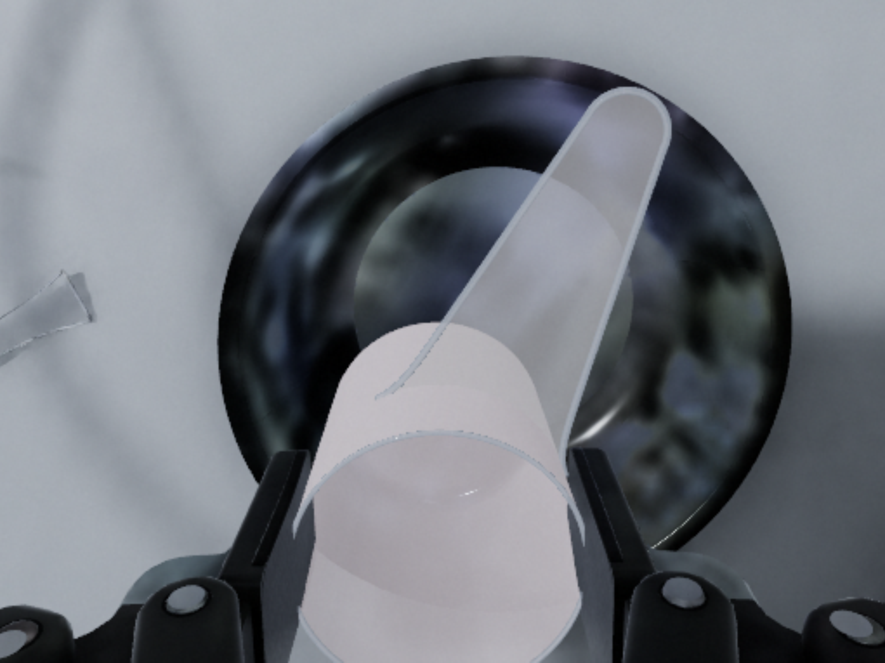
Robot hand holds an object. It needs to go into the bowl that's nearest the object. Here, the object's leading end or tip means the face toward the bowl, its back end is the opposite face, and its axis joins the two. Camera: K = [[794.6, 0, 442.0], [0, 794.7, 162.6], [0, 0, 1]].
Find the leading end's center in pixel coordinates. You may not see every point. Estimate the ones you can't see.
[436, 412]

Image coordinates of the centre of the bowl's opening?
[512, 347]

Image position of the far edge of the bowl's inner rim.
[572, 582]

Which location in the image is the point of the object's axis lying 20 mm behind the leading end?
[436, 466]

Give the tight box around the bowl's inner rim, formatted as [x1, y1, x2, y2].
[241, 78, 771, 591]

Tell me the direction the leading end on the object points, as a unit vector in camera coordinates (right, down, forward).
[-0.01, -0.21, 0.98]

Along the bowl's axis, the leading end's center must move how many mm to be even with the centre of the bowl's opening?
9.0 mm

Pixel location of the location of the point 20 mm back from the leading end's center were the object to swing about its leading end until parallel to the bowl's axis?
[442, 460]

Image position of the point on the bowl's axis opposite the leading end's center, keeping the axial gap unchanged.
[519, 362]

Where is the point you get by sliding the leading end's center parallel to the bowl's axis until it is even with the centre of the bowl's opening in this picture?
[433, 394]

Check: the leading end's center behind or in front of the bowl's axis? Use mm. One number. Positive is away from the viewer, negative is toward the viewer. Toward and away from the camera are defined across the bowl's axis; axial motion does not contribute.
6.0

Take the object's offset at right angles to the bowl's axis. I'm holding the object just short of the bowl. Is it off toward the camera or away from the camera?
It's off away from the camera.

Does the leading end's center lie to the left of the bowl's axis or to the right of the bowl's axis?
left

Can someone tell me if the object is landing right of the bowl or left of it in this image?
It's landing left of it.

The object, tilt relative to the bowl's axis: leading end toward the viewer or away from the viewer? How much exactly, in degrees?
toward, 3°

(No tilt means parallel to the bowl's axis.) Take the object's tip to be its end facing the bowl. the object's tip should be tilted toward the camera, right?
no

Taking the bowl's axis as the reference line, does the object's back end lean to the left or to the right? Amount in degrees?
left, 4°

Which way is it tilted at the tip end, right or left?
right
